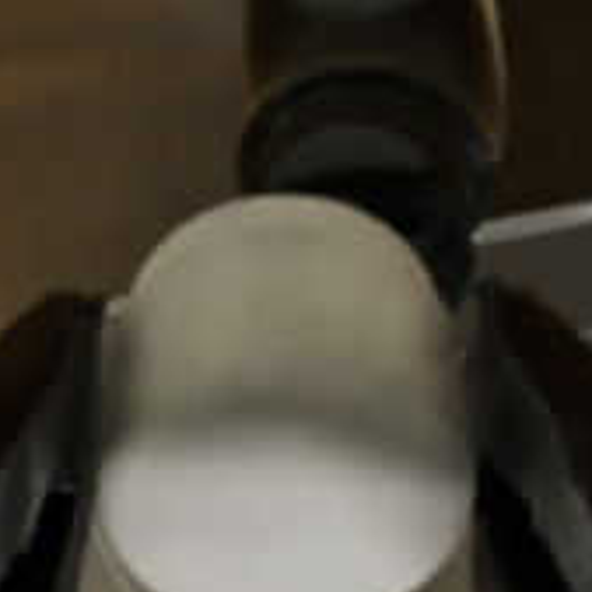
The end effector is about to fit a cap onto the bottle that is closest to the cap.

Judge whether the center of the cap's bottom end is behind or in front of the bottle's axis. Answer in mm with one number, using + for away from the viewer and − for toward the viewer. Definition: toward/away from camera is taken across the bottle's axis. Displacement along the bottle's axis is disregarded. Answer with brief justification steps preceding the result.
Leading end at [283, 322], bottle at [354, 259]
Gap along the axis ≈ 10.1 mm
Pushed straight on, it lands at [296, 255]
Its miss has a component of 5.6 px away from the viewer
Scale that way ≈ 7.94 px/mm
Offset = 5.6 / 7.94 = 0.7 mm
So: 0.7

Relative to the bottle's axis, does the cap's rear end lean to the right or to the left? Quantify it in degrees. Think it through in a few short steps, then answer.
Leading end at [283, 322]
20 mm back along its center line: [287, 498]
If it were straight, that would be at [249, 497]
The difference has a component of 37.6 px to the right
At about 13.03 px/mm, that's 37.6 / 13.03 = 2.9 mm
Its rear end leans asin(2.9 / 20) = 8° that way, so its leading end points to the left
So: Right, 8 deg

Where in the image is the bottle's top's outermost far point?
[338, 350]

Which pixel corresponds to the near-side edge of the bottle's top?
[371, 159]

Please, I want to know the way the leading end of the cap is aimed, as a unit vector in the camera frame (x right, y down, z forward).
[-0.03, -0.42, 0.91]
